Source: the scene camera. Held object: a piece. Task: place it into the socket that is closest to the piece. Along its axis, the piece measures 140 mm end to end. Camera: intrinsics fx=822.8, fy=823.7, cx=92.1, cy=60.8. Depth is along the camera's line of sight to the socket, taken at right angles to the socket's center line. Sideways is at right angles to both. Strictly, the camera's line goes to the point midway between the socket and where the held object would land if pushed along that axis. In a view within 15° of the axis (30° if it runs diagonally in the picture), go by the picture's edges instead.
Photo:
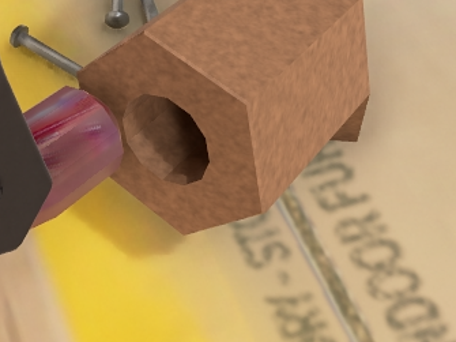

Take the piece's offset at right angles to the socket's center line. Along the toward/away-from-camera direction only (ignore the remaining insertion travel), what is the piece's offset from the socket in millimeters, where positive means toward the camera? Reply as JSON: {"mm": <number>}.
{"mm": -7.8}
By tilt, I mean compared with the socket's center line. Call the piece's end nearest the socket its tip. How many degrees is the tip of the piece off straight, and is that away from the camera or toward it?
5.7°, toward the camera
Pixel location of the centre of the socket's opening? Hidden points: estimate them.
(164, 140)
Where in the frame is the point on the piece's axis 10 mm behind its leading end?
(65, 144)
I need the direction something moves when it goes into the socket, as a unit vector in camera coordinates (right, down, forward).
[0.62, -0.44, 0.65]
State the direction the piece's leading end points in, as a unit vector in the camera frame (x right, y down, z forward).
[0.69, -0.45, 0.56]
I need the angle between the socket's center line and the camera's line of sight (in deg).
49.1°
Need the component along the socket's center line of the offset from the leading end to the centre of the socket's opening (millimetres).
3.7 mm
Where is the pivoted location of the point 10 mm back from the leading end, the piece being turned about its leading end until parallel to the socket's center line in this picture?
(69, 144)
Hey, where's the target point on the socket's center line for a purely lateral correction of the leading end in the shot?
(154, 149)
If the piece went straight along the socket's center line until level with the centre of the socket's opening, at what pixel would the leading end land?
(110, 112)
